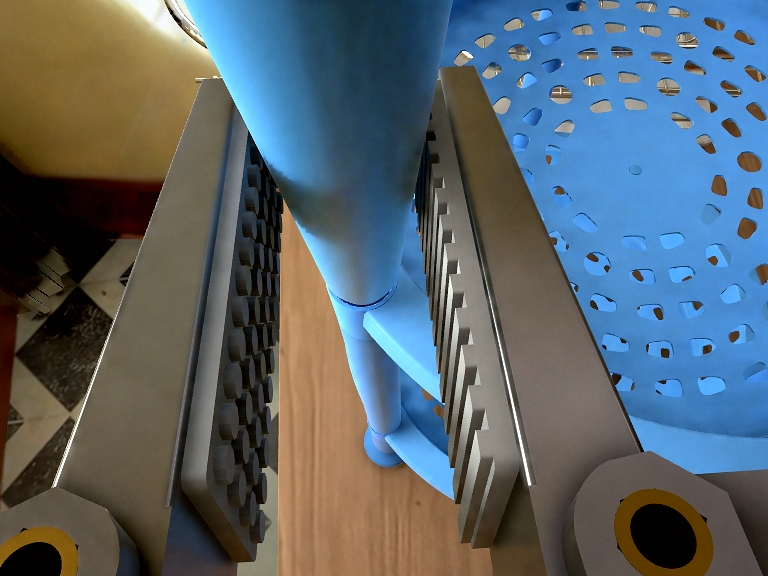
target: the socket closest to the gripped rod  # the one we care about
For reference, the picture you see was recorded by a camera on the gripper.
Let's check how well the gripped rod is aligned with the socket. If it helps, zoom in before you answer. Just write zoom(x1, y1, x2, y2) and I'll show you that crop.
zoom(230, 140, 470, 380)
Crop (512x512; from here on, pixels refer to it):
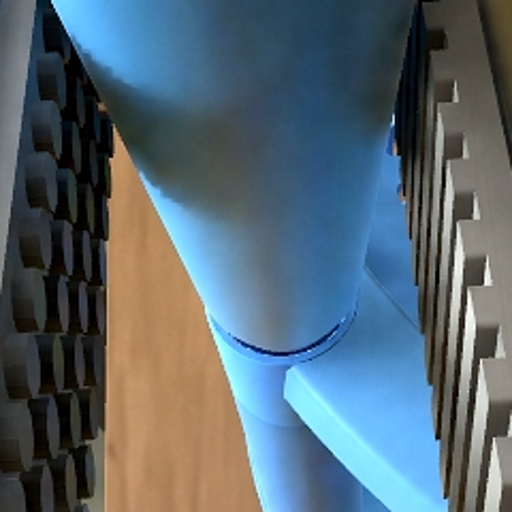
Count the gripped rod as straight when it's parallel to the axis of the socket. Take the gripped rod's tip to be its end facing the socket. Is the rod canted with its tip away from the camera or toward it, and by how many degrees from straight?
Tip away from the camera, 13.7°
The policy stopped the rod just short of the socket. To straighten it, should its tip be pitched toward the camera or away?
Its tip should be pitched toward the camera.
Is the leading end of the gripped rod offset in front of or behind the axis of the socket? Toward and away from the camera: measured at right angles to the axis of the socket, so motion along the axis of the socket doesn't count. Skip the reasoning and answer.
In front
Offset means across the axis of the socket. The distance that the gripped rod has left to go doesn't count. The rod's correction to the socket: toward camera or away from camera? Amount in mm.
Away from camera, 2.3 mm.
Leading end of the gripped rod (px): [282, 292]
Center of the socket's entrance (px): [282, 293]
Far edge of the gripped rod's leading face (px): [272, 233]
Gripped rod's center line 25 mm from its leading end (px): [277, 257]
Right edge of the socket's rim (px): [348, 282]
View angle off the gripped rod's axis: 10.1 degrees
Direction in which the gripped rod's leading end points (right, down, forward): [-0.01, 0.16, 0.99]
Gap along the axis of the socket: 5.4 mm
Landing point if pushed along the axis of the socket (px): [284, 307]
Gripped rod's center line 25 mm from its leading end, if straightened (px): [269, 212]
